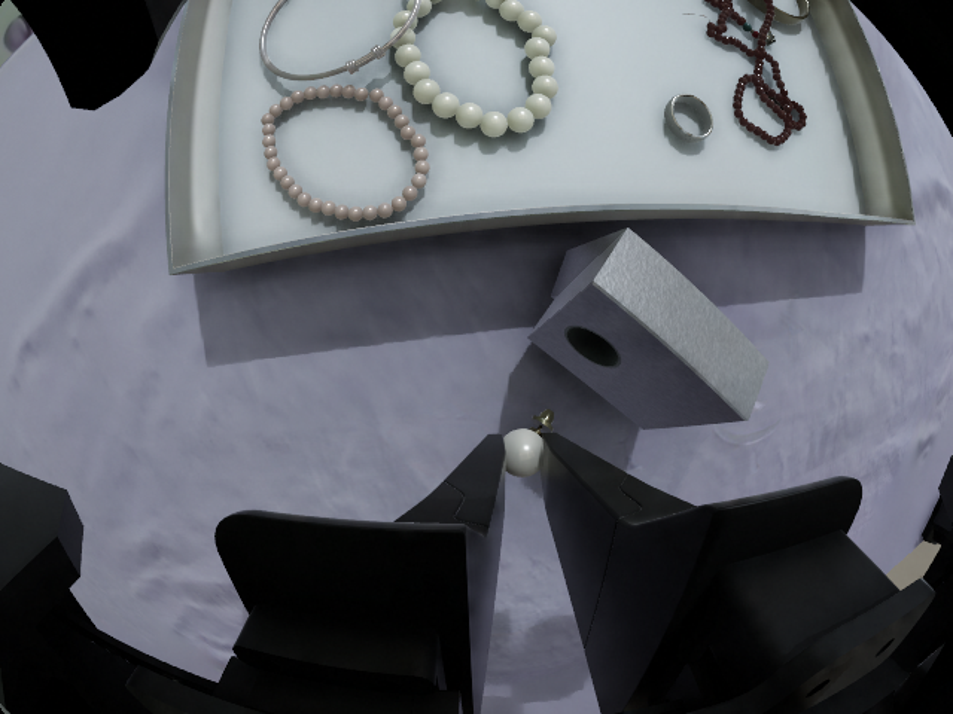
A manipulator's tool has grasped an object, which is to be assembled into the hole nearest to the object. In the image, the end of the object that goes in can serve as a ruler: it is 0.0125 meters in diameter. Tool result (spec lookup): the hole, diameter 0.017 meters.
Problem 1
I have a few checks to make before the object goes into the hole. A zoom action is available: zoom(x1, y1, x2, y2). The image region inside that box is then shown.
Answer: zoom(470, 260, 730, 520)
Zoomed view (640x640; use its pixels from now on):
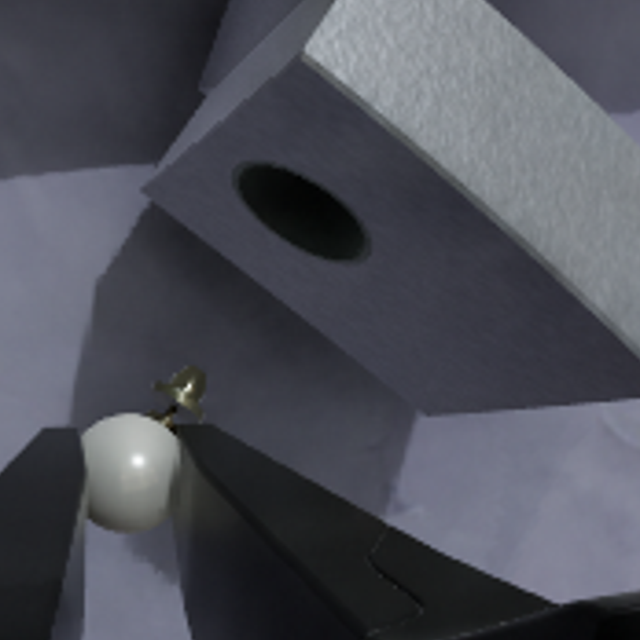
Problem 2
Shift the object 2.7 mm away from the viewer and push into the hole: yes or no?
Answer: No. That move goes the wrong way. Move the object 2.7 mm toward the viewer. Then guide it straight in.
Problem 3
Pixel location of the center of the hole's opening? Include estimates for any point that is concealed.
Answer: [300, 214]
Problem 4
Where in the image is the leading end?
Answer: [199, 370]
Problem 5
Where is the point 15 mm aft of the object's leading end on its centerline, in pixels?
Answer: [123, 481]
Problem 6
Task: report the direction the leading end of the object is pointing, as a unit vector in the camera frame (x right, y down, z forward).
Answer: [0.58, -0.77, 0.26]
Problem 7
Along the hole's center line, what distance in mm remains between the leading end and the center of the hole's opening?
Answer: 21.3 mm
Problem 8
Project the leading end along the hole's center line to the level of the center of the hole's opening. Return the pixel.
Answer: [295, 222]
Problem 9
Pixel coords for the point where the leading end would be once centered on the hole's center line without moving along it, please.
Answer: [203, 364]
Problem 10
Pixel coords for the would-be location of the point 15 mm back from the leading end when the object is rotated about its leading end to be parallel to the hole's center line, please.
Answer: [123, 481]
